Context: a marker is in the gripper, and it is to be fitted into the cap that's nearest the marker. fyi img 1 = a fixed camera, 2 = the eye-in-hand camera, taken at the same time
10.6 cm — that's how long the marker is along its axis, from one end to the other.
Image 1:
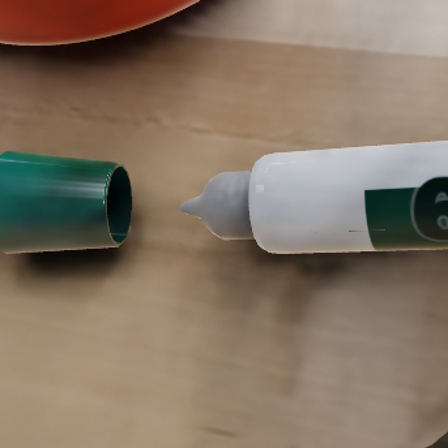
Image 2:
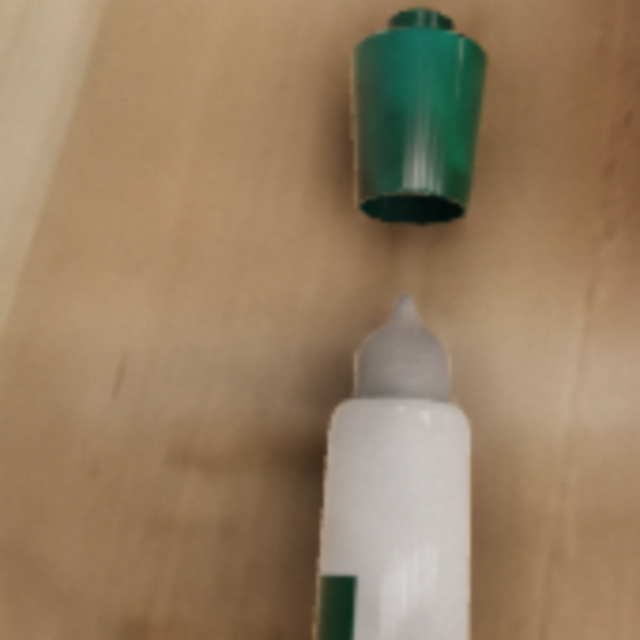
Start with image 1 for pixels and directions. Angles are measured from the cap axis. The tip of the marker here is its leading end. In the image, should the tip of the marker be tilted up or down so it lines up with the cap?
up

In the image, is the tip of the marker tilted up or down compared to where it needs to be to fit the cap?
down

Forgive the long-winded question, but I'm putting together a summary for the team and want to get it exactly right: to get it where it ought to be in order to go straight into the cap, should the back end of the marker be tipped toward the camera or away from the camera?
Away

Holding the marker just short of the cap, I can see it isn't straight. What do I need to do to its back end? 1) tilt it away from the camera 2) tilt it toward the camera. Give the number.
1

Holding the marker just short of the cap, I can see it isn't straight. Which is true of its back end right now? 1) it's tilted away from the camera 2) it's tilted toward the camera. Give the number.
2
